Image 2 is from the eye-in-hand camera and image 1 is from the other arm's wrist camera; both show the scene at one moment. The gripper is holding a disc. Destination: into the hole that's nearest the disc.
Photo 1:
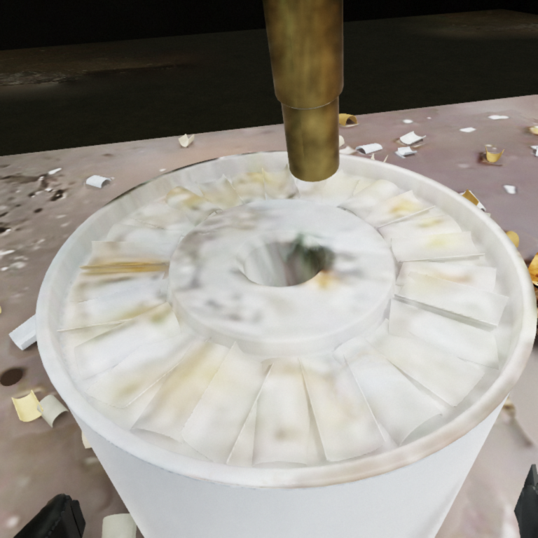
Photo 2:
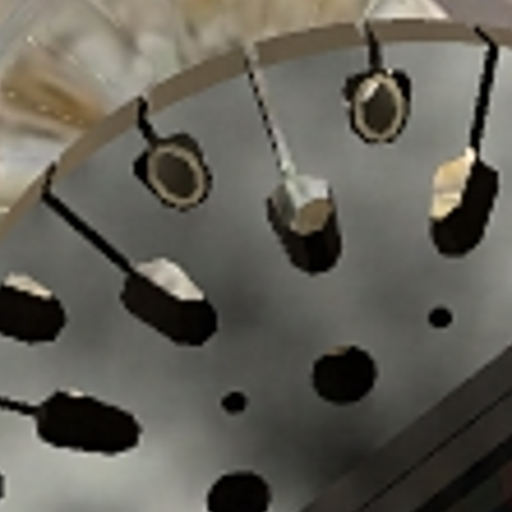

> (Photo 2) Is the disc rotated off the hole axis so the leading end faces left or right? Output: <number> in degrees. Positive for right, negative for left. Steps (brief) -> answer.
Leading end at x=322, y=225
50 mm back along its center line: x=357, y=349
If it were straight, that would be at x=413, y=305
The difference has a component of 52.8 px left
At about 5.69 px/mm, that's 52.8 / 5.69 = 9.3 mm
Its tail end leans asin(9.3 / 50) = 11° that way, so its leading end points right
So: +11
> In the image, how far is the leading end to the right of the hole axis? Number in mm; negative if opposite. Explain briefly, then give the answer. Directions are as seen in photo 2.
Leading end at x=322, y=225, hole at x=241, y=204
Gap along the axis ≈ 25.0 mm
Pushed straight in, it lands at x=290, y=197
Its miss has a component of 49.2 px right
Scale that way ≈ 4.24 px/mm
Offset = 49.2 / 4.24 = 11.6 mm
So: +11.6
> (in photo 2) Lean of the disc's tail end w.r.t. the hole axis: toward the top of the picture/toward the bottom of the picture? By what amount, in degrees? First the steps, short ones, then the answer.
Leading end at x=322, y=225
50 mm back along its center line: x=357, y=349
If it were straight, that would be at x=413, y=305
The difference has a component of 39.5 px toward the bottom of the picture
At about 5.78 px/mm, that's 39.5 / 5.78 = 6.8 mm
Its tail end leans asin(6.8 / 50) = 8° that way, so its leading end points toward the top of the picture
So: 8° down
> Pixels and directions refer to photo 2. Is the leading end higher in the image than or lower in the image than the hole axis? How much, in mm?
0.8 mm higher
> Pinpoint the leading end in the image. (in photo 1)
x=314, y=165
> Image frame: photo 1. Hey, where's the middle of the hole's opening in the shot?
x=280, y=256
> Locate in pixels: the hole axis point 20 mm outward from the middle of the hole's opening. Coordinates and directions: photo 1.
x=278, y=196
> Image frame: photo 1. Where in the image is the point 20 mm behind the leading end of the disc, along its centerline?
x=309, y=96
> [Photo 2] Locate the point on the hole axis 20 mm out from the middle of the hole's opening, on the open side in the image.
x=263, y=228
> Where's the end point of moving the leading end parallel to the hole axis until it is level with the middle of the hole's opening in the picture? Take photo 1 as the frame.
x=312, y=242
